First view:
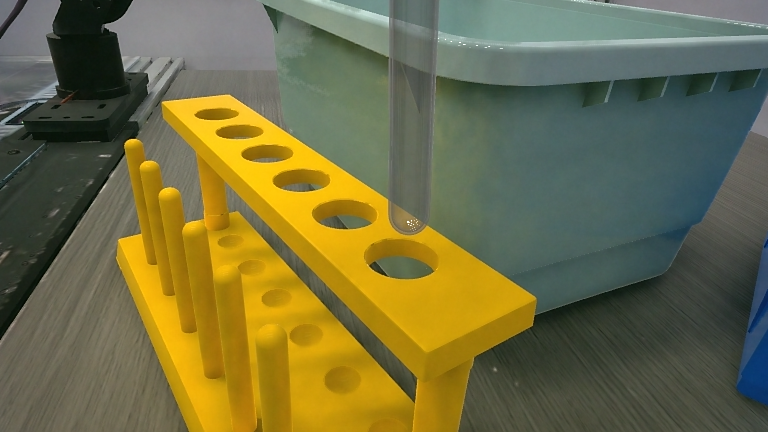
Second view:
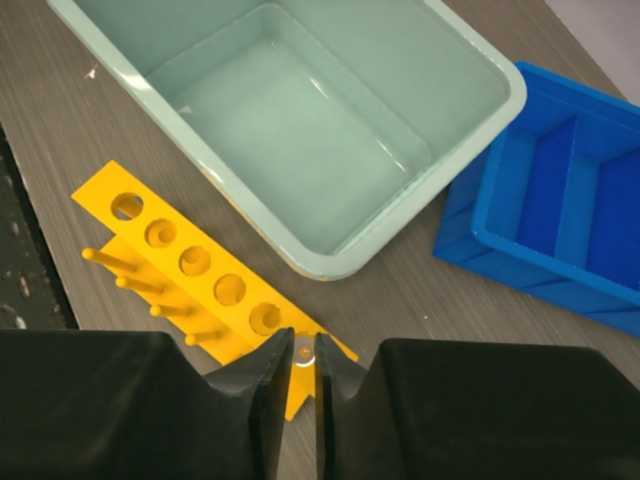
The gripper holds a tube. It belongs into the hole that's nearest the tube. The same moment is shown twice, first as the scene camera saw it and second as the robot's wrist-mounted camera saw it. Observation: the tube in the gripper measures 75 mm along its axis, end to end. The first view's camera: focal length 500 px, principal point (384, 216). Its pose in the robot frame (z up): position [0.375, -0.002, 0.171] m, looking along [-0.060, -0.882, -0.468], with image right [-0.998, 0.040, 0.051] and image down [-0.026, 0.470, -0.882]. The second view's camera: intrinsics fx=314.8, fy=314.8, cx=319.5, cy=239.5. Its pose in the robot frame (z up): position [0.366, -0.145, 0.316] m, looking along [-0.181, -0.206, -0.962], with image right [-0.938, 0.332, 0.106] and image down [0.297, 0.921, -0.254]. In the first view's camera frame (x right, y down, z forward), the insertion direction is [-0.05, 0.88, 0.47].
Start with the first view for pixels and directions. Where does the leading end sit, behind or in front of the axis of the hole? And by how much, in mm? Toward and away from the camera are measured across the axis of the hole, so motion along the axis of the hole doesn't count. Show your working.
Leading end at (408, 233), hole at (402, 257)
Gap along the axis ≈ 9.0 mm
Pushed straight in, it lands at (406, 260)
Its miss has a component of 3.2 px toward the viewer
Scale that way ≈ 1.86 px/mm
Offset = 3.2 / 1.86 = 1.7 mm
Final answer: in front, 1.7 mm

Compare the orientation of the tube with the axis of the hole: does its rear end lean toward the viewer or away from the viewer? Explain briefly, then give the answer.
If it were straight, the tube would be seen about 60° from end-on
It's seen about 66° from end-on
Its rear end leans 66 - 60 = 6° away from the viewer, so its leading end points toward the viewer
Final answer: away

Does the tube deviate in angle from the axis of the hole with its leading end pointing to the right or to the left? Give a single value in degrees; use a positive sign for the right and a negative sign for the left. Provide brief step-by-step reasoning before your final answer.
Leading end at (408, 233)
50 mm back along its center line: (413, 45)
If it were straight, that would be at (424, 48)
The difference has a component of 11.5 px to the left
At about 4.19 px/mm, that's 11.5 / 4.19 = 2.7 mm
Its rear end leans asin(2.7 / 50) = 3° that way, so its leading end points to the right
Final answer: 3

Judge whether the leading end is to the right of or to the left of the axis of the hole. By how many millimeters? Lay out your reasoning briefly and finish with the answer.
Leading end at (408, 233), hole at (402, 257)
Gap along the axis ≈ 9.0 mm
Pushed straight in, it lands at (406, 260)
Its miss has a component of 4.2 px to the right
Scale that way ≈ 3.44 px/mm
Offset = 4.2 / 3.44 = 1.2 mm
Final answer: right, 1.2 mm
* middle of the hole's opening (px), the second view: (302, 348)
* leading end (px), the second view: (305, 351)
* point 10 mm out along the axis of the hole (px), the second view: (303, 349)
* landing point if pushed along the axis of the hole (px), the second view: (304, 350)

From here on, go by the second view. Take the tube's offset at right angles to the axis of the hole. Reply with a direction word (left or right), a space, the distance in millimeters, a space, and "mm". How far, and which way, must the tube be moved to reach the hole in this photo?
left 1.6 mm

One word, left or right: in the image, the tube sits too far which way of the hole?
right
